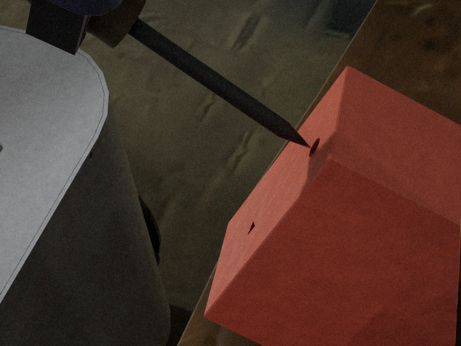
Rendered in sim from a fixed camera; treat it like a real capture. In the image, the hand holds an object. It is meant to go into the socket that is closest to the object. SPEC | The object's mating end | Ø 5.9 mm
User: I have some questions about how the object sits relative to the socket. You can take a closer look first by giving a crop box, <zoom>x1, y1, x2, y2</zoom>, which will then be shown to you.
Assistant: <zoom>230, 70, 340, 180</zoom>
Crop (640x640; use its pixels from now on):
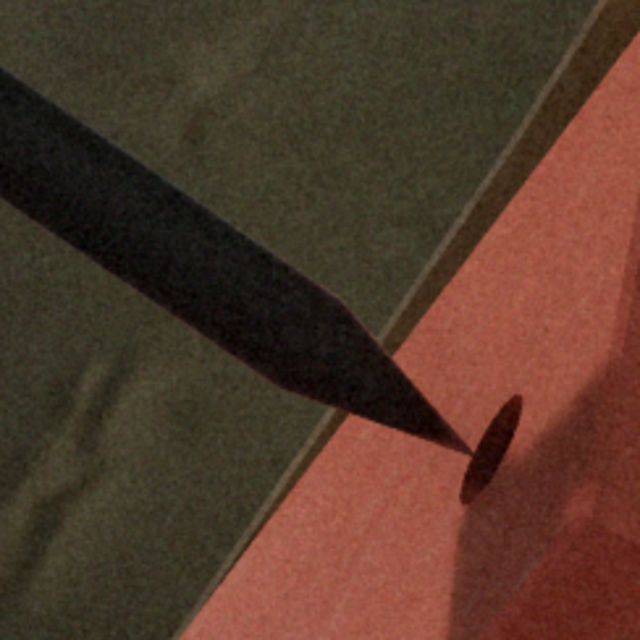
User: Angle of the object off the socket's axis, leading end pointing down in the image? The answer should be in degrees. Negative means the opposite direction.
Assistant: 7
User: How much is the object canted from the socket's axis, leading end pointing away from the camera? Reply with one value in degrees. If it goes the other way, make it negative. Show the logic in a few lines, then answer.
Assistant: If it were straight, the object would be seen about 77° from end-on
It's seen about 70° from end-on
Its tail end leans 77 - 70 = 7° toward the camera, so its leading end points away from the camera
=> 7
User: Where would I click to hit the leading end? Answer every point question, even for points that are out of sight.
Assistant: [479, 459]
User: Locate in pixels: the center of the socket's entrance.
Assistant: [491, 449]
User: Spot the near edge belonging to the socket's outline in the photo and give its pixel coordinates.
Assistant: [504, 456]
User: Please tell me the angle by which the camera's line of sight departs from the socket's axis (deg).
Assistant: 77°
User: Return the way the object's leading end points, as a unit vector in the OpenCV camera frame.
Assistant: [0.80, 0.53, 0.29]
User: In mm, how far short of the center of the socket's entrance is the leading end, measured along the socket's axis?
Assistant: 0.4 mm
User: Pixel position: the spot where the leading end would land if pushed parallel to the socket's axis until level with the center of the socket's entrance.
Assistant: [485, 462]
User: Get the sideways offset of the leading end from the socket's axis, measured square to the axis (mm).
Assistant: 0.8 mm
